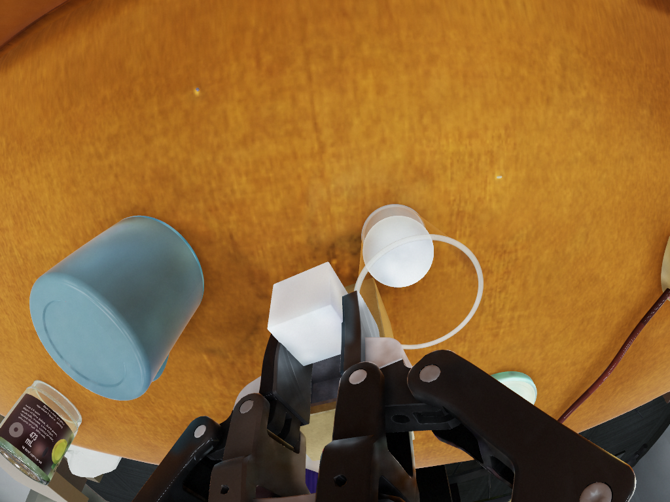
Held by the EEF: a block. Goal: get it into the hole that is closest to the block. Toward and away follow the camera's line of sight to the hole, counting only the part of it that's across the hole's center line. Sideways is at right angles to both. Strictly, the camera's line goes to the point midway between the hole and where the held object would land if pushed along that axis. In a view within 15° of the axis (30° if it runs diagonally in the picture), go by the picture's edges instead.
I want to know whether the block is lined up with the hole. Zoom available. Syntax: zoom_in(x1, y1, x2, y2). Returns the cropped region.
zoom_in(270, 250, 460, 440)
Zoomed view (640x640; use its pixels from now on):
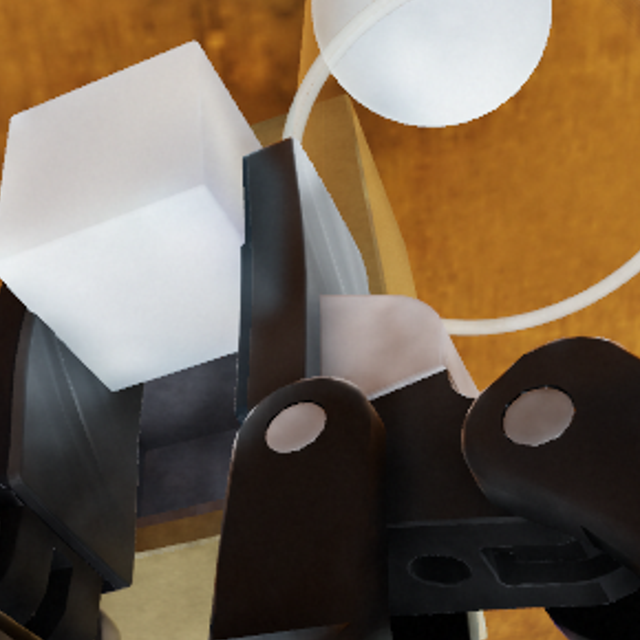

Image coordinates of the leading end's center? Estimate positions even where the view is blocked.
(198, 284)

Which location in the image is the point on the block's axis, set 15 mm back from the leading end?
(137, 203)

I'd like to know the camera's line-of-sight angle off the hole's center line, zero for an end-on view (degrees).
48

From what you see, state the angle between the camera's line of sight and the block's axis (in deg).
47

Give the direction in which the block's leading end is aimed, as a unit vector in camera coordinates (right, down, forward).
[0.43, 0.74, 0.52]

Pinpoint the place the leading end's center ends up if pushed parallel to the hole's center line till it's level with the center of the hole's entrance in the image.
(266, 413)

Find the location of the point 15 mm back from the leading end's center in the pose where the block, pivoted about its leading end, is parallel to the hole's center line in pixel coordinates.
(148, 187)

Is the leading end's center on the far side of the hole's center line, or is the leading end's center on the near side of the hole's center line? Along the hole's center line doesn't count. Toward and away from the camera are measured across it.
Near side

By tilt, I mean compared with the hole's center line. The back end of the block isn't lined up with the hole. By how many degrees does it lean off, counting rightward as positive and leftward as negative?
-7°

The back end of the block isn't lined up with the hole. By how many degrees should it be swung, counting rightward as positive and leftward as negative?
+7°

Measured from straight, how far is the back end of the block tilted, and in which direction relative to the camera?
7°, toward the camera

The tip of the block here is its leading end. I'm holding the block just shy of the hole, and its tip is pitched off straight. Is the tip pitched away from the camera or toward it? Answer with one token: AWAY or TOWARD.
AWAY

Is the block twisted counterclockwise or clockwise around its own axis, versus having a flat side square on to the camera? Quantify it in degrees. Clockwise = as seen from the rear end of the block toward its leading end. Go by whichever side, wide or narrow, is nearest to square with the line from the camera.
24 degrees clockwise
